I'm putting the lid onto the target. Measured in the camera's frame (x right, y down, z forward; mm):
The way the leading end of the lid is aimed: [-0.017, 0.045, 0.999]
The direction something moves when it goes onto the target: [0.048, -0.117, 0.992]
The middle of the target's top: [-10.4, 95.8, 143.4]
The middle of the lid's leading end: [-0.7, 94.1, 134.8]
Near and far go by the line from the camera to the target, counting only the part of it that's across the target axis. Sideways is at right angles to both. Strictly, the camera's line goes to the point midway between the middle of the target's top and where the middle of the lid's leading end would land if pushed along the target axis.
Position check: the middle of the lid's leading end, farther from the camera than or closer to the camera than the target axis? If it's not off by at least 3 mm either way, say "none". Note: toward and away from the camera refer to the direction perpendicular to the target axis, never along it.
Closer
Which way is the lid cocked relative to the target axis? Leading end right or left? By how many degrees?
Left, 3°
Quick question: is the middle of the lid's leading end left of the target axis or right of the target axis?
Right
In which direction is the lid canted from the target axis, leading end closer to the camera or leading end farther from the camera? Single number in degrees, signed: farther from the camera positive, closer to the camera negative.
10
